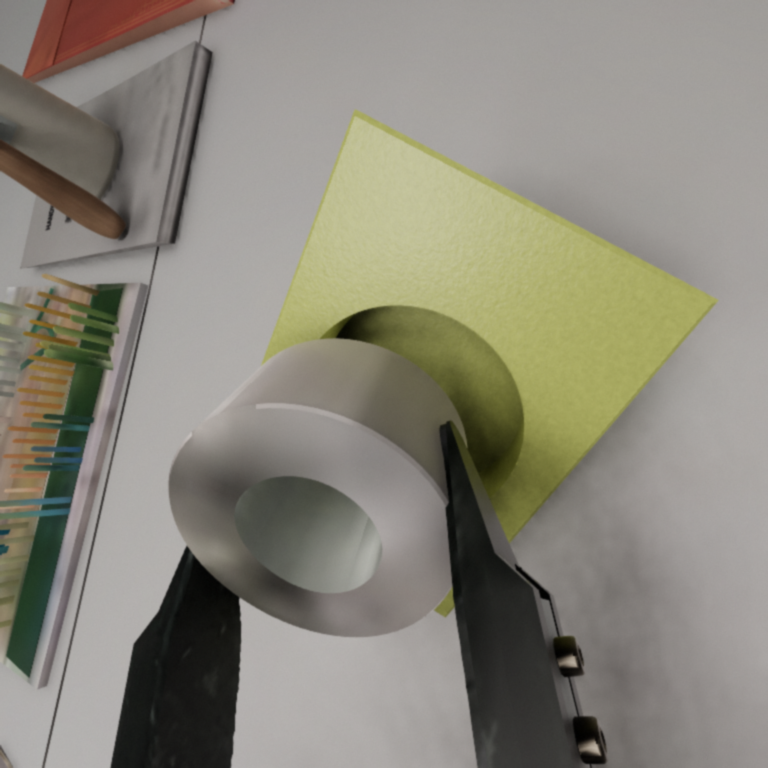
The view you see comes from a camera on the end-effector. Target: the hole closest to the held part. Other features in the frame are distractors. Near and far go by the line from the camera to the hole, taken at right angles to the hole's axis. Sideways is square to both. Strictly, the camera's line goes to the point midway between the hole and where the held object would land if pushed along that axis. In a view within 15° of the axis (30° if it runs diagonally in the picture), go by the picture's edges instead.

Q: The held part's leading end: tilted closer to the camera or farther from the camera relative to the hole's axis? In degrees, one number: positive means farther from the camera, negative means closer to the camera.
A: -3
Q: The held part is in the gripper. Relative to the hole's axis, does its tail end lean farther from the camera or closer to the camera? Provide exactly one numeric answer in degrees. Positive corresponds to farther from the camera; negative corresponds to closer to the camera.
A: 3
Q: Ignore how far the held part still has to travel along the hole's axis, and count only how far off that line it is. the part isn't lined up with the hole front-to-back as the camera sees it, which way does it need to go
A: forward, toward the camera
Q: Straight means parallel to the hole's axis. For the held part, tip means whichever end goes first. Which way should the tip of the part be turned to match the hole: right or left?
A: Right
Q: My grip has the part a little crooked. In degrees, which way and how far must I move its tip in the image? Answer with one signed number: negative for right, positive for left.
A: -8°
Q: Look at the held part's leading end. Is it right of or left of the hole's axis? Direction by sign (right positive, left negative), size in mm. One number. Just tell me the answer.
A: -8
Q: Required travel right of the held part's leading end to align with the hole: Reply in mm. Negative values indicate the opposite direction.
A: 8
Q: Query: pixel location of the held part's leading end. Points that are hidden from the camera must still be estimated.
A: [349, 446]
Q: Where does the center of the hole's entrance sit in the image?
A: [401, 421]
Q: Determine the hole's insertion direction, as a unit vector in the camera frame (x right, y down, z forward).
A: [0.29, -0.34, 0.89]
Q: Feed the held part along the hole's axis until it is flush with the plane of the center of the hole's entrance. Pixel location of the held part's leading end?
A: [359, 433]
